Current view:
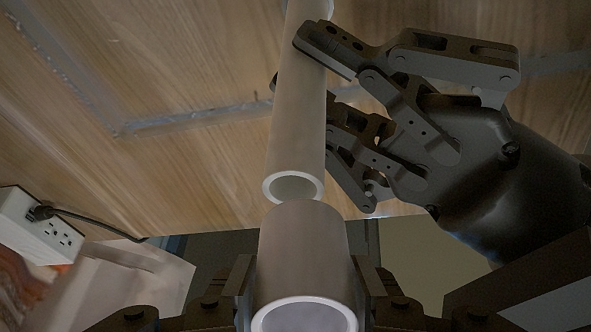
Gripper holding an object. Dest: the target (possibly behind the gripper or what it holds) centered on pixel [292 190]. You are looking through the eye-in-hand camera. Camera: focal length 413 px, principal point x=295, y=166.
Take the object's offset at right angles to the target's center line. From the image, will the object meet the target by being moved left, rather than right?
Yes
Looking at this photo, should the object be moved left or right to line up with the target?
It should be moved left.
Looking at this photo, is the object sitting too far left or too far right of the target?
It's sitting too far right.
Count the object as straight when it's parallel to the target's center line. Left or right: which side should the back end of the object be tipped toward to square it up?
Left
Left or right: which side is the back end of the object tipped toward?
Right
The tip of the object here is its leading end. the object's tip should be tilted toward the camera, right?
yes
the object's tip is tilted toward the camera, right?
no
